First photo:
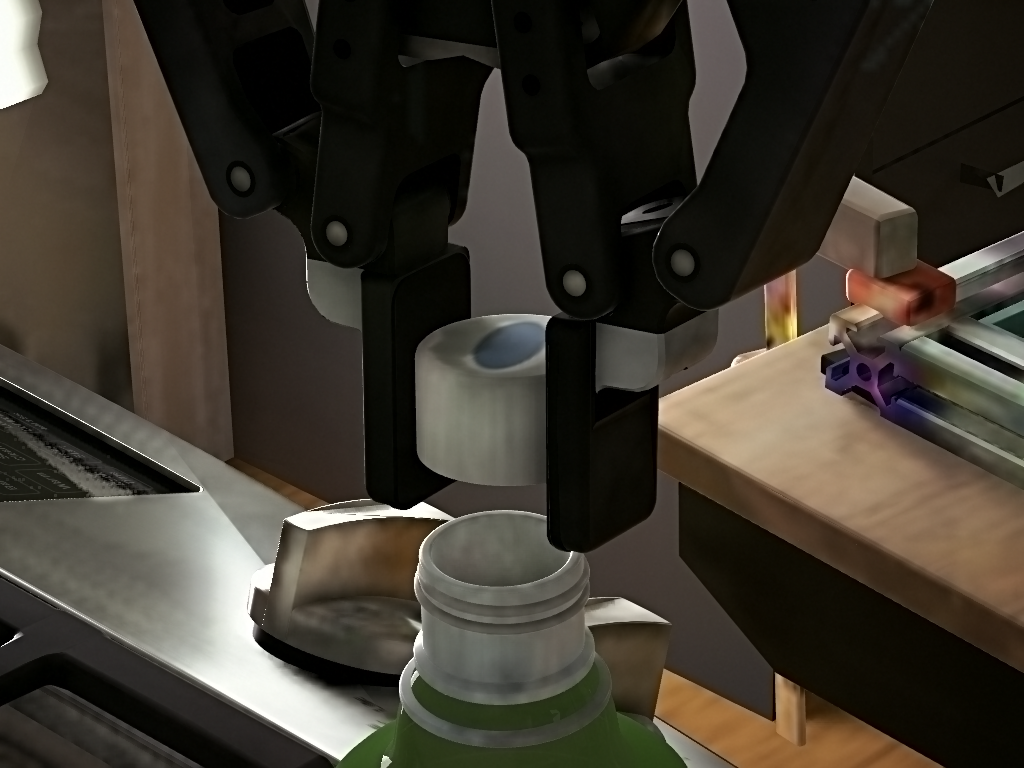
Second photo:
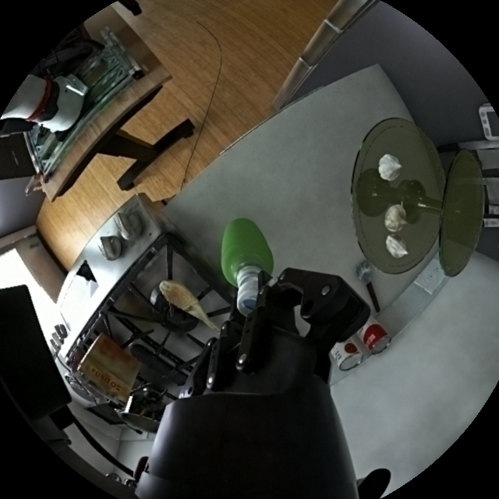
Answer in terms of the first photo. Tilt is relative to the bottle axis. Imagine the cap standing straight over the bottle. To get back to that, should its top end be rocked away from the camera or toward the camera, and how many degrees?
Toward the camera, 7 degrees.
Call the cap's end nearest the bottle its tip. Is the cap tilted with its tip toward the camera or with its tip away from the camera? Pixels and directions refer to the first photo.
It's tilted 7° with its tip toward the camera.
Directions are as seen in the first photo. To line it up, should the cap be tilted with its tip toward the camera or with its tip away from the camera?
Tilt it 7° with its tip away from the camera.
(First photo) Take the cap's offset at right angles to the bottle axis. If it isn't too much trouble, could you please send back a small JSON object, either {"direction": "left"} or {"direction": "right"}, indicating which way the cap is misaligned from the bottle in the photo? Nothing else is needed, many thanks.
{"direction": "right"}
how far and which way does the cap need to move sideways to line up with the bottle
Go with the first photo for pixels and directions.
2.4 mm left
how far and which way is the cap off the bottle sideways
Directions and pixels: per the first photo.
2.4 mm right
